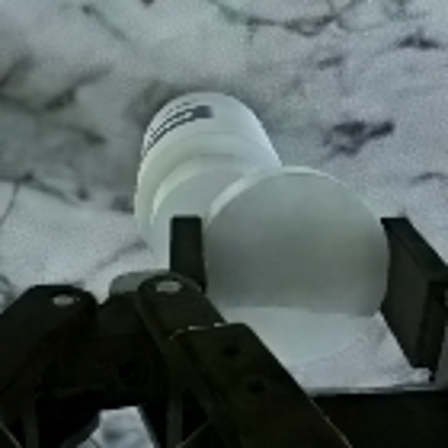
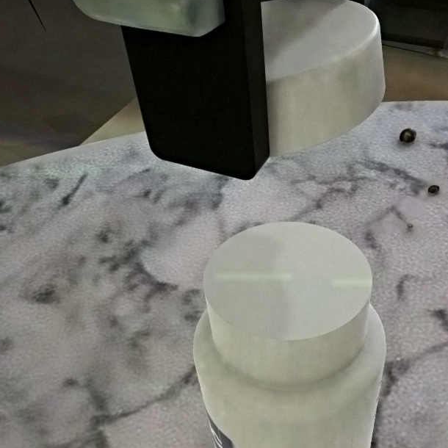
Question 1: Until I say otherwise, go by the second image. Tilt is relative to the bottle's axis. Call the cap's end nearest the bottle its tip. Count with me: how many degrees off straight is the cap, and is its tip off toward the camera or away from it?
4 degrees, toward the camera.

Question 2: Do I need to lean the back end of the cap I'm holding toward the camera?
Yes.

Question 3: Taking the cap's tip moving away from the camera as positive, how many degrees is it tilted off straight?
-4°

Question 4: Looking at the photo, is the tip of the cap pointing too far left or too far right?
It's pointing too far right.

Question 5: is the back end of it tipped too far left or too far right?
left

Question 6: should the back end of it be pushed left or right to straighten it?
right

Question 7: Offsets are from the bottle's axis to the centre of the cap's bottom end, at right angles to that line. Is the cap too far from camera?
Yes

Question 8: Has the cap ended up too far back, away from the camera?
Yes

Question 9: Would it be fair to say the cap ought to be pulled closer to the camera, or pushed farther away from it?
pulled

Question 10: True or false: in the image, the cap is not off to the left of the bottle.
False
